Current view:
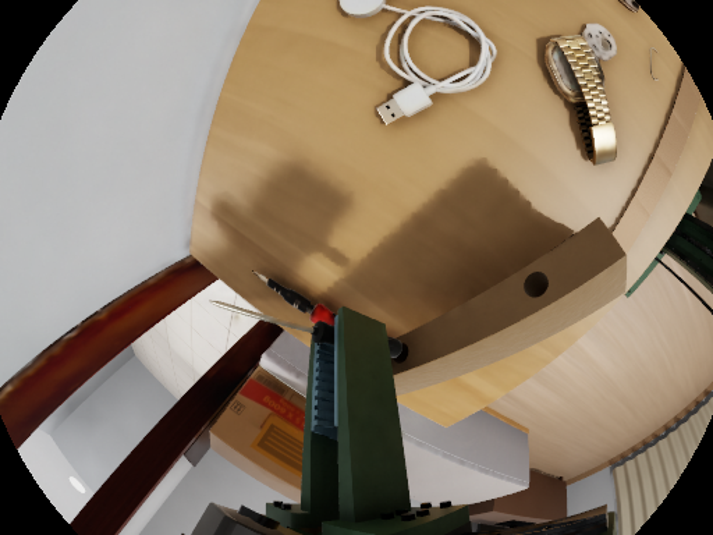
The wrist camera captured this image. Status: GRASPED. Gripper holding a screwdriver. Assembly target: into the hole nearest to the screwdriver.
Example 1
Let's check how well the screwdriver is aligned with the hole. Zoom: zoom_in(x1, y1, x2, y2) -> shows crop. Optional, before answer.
zoom_in(350, 280, 490, 420)
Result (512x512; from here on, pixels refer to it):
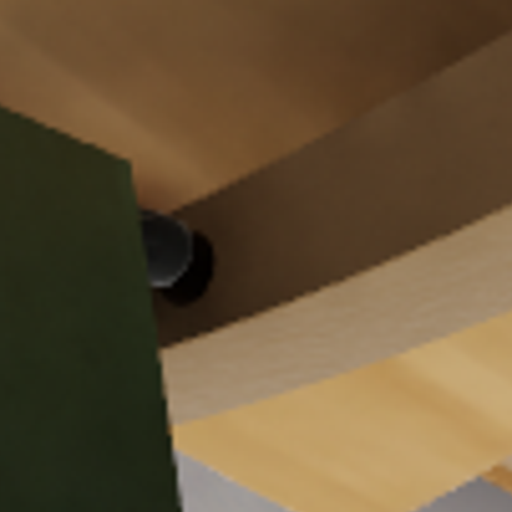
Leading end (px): (172, 251)
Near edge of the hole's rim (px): (212, 277)
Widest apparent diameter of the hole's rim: 77 px
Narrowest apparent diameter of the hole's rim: 54 px
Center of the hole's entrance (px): (185, 268)
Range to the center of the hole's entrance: 14.1 cm
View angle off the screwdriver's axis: 43 deg
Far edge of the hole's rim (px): (160, 260)
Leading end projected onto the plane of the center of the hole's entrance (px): (187, 256)

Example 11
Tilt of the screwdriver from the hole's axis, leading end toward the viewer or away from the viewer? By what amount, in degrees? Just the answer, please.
Away, 3 deg
